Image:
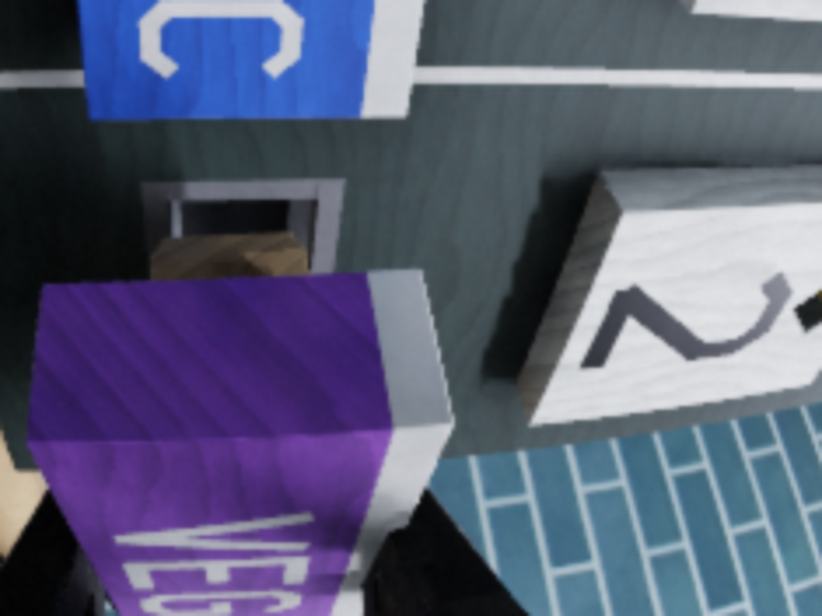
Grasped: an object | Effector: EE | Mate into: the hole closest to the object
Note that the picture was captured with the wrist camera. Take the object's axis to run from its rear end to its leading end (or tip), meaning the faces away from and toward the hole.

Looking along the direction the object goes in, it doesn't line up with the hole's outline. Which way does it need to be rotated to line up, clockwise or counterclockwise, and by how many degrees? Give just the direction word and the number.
clockwise 2

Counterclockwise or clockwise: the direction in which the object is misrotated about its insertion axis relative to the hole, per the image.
counterclockwise

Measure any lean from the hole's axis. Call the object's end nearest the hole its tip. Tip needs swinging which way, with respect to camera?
Away from the camera.

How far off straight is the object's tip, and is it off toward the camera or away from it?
7°, toward the camera

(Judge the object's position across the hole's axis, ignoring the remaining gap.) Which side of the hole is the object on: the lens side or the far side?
the lens side
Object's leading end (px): [230, 319]
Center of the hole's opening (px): [240, 302]
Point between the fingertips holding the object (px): [235, 501]
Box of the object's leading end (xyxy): [159, 227, 295, 389]
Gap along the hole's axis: 13 mm
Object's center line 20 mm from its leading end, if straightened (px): [236, 443]
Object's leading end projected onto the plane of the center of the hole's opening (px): [227, 254]
